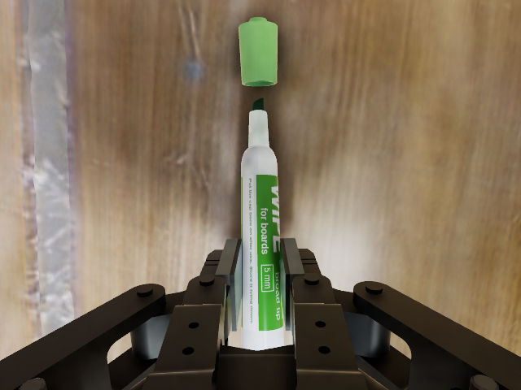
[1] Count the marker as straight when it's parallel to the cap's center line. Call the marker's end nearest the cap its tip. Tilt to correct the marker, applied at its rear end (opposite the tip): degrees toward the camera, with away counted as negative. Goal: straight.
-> -14°
